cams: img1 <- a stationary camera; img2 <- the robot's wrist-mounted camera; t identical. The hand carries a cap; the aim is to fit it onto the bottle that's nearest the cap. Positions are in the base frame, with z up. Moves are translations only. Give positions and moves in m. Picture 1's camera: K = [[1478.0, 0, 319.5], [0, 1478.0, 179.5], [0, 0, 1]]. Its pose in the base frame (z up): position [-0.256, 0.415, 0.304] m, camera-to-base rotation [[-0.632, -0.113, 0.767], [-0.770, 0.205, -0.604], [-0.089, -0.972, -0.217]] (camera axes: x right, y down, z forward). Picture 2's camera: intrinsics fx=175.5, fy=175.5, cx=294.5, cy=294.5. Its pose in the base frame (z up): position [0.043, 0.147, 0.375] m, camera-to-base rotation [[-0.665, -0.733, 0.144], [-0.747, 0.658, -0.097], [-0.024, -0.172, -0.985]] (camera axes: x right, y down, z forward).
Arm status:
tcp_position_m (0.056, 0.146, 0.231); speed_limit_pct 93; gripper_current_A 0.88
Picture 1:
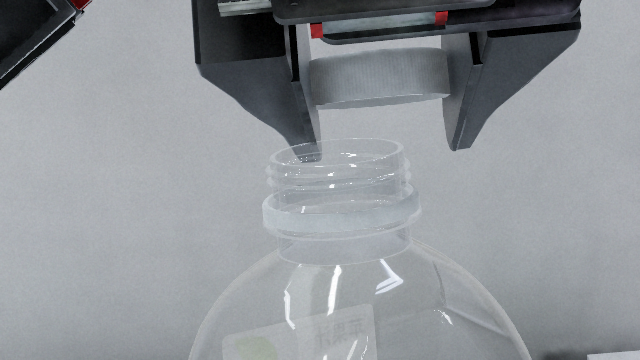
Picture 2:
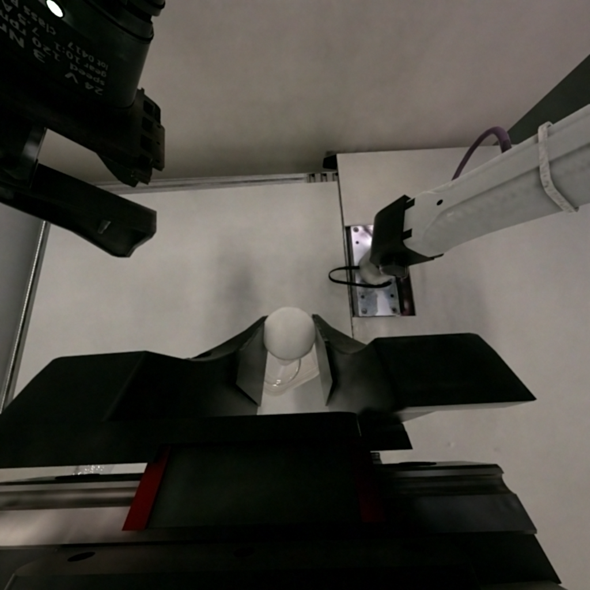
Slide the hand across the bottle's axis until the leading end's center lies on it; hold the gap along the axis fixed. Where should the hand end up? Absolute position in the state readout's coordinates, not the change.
(0.047, 0.170, 0.231)
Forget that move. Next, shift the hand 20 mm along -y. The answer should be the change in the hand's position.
(0.000, -0.020, 0.000)
